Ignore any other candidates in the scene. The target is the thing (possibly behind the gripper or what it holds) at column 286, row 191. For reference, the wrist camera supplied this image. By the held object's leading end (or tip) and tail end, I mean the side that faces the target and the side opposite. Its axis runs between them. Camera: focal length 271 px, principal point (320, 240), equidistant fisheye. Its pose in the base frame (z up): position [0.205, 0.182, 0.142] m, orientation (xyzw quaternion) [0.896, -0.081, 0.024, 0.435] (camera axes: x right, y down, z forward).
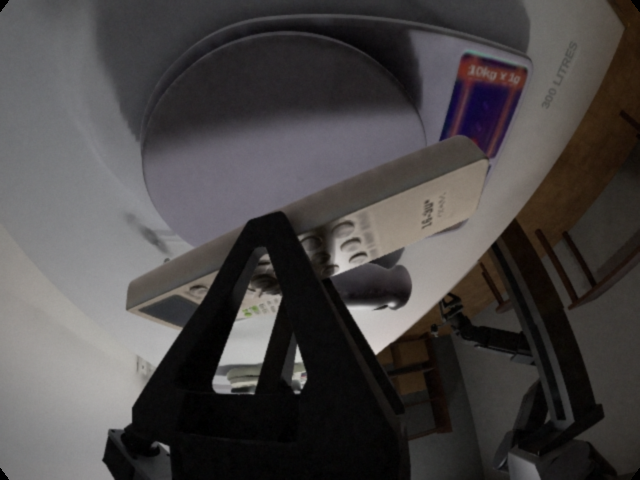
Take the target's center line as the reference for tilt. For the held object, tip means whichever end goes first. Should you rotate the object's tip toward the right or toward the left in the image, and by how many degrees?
Toward the right, 9°
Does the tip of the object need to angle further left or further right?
Further right
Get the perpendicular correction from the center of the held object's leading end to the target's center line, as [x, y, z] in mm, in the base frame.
[-0.2, 1.6, 0.0]
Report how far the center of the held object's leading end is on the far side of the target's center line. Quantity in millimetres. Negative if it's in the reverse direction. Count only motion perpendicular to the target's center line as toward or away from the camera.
+2
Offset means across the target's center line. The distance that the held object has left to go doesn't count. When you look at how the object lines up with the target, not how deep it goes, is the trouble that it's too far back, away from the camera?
Yes
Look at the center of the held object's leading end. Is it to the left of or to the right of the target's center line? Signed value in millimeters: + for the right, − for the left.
+1
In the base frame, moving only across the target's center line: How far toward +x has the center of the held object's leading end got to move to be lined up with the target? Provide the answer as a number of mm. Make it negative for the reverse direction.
0
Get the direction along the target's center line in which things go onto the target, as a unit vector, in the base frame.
[0.00, 0.00, -1.00]
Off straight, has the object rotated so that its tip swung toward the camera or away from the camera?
Toward the camera
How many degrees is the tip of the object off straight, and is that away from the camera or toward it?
3°, toward the camera
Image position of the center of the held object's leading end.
(289, 232)
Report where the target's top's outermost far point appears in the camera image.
(290, 271)
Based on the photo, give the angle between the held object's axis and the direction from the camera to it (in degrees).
53
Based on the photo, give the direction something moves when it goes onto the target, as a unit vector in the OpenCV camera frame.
[-0.11, -0.78, 0.62]
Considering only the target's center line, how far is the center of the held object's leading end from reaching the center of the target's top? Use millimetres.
25 mm
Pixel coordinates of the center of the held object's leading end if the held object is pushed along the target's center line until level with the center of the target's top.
(287, 193)
